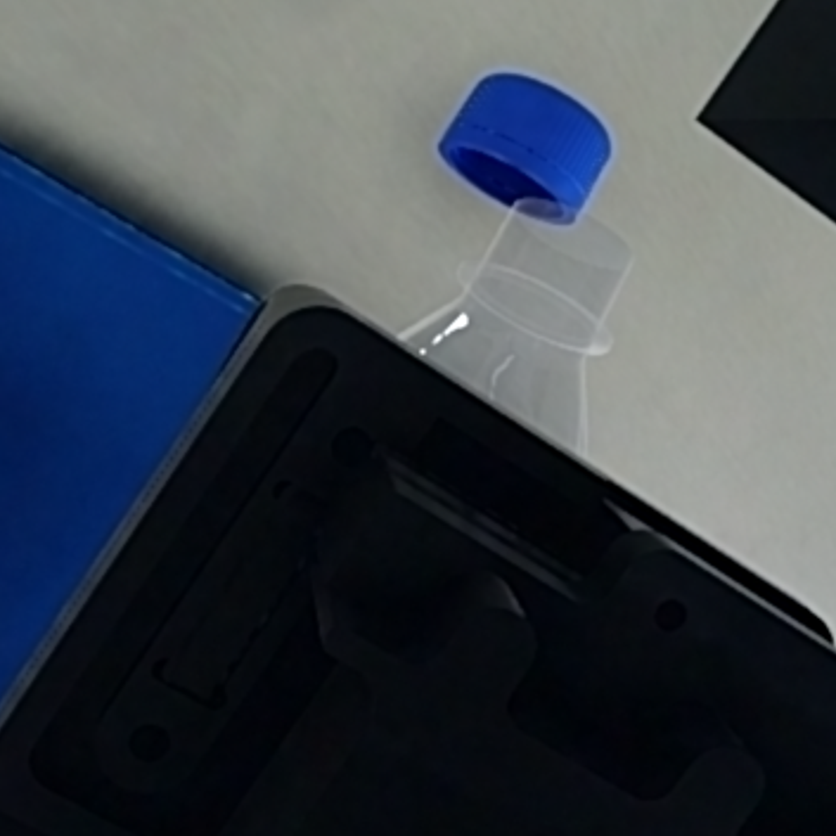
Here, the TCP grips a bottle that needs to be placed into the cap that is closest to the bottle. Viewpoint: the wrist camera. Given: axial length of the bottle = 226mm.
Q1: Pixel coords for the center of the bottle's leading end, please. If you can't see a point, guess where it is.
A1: [572, 234]
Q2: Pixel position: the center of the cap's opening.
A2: [505, 183]
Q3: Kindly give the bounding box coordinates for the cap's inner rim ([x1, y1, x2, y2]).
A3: [448, 147, 563, 218]
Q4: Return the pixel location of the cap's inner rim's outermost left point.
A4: [448, 152]
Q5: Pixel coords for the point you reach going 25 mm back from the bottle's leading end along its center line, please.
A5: [513, 344]
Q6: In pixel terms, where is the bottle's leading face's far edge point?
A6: [559, 251]
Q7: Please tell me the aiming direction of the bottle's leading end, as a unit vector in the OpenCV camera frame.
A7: [0.50, -0.84, 0.21]
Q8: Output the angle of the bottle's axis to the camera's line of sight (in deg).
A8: 70°
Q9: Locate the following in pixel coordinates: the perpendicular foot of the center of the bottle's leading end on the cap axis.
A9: [497, 197]
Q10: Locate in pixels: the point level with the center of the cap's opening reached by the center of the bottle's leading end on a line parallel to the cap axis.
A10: [580, 219]
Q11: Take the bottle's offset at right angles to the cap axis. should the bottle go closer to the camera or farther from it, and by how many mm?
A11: farther from the camera, 4 mm
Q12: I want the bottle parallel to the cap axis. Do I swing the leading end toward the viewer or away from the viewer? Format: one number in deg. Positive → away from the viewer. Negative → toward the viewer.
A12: -6
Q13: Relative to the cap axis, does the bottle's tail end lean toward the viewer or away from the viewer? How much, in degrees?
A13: Toward, 6°
